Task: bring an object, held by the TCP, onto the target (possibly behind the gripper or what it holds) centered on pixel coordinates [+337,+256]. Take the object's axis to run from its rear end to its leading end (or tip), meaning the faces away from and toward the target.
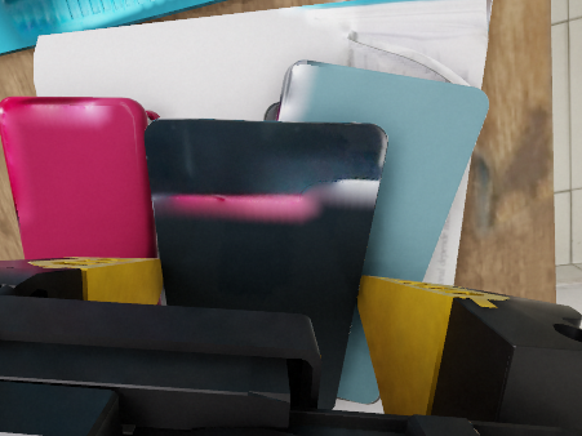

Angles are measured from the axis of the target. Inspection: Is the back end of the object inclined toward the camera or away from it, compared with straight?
The back end is inclined 9.5° away from the camera.
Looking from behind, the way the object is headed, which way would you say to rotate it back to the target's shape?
Clockwise.
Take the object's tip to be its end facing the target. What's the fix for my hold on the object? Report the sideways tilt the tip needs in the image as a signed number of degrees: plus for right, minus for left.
5.5°
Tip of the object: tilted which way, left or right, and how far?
5.5° to the left
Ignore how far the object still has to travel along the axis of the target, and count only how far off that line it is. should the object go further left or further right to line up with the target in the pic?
further right
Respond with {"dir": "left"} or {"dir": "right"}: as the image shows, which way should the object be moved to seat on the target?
{"dir": "right"}
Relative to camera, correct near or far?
Near
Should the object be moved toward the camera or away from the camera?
toward the camera
